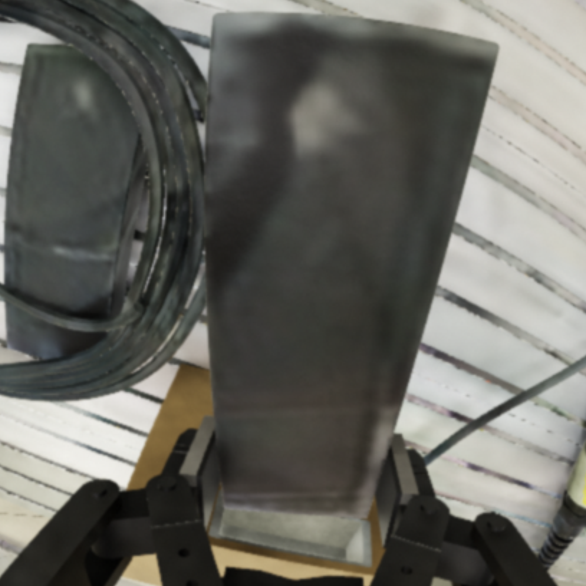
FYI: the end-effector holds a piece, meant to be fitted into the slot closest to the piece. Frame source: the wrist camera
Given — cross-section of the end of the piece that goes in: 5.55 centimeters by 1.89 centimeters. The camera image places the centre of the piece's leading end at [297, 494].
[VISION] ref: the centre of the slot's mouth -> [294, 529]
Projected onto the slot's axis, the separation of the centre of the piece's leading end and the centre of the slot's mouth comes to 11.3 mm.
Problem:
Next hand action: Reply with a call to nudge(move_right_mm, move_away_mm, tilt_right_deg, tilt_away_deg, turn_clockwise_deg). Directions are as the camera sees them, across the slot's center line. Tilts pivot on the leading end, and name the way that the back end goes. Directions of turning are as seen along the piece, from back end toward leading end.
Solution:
nudge(4.2, -7.3, 11, 8, 1)
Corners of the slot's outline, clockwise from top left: [227, 493], [362, 521], [363, 563], [218, 535]
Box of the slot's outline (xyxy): [218, 493, 363, 563]
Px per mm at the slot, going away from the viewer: 2.0
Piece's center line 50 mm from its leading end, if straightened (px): [337, 397]
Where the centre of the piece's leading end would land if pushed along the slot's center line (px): [290, 511]
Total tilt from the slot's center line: 13.8°
